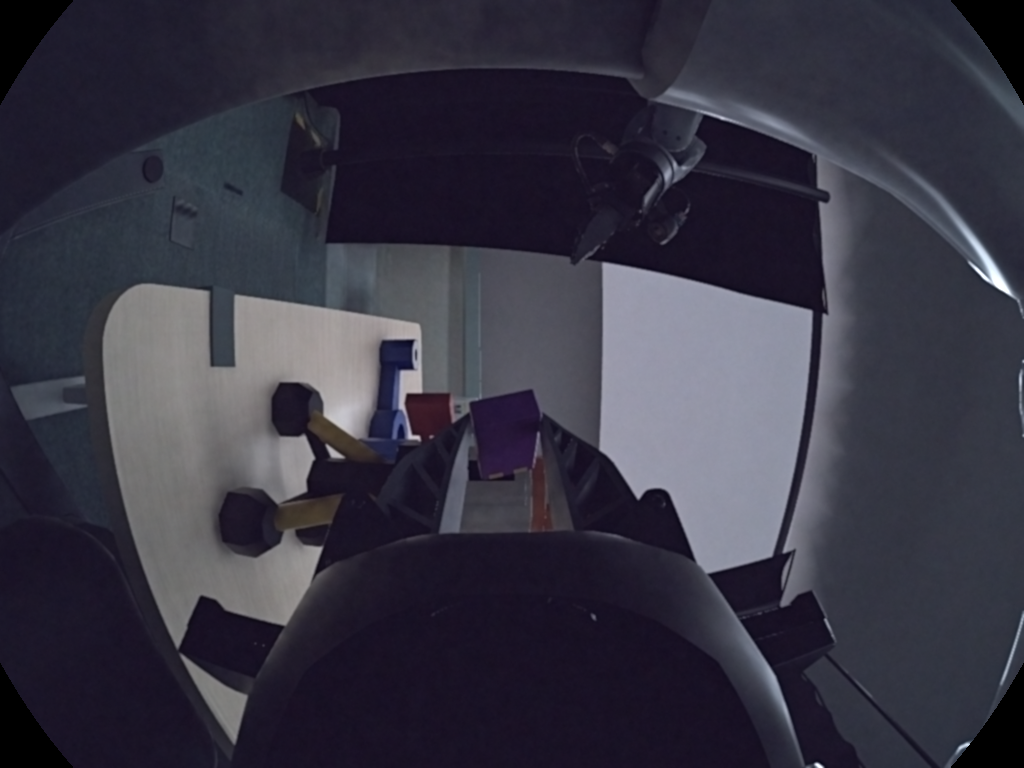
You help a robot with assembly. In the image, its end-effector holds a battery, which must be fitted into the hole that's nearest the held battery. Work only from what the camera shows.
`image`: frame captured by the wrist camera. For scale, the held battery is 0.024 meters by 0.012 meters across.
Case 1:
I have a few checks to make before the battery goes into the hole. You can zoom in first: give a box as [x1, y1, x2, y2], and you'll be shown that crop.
[400, 330, 670, 600]
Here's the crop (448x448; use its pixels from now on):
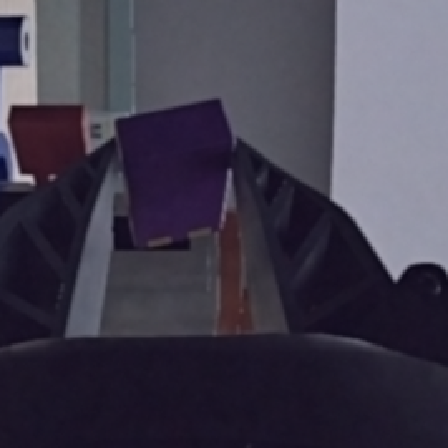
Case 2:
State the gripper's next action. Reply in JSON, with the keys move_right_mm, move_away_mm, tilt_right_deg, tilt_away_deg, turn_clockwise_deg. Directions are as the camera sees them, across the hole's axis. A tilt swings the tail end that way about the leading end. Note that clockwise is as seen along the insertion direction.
{"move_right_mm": -7.4, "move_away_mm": 11.8, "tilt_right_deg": 1, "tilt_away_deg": 12, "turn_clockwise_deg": 13}
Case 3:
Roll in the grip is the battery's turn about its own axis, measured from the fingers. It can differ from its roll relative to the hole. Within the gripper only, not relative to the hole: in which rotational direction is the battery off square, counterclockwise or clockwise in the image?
Counterclockwise
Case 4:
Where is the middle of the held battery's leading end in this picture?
(174, 221)
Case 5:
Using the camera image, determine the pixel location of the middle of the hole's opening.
(149, 232)
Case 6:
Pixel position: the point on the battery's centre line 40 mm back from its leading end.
(174, 150)
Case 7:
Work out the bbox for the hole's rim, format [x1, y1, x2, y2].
[107, 215, 191, 250]
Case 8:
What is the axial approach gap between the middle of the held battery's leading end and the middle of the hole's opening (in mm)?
22.1 mm
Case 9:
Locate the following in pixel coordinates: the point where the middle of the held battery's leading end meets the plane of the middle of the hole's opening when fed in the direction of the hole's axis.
(174, 264)
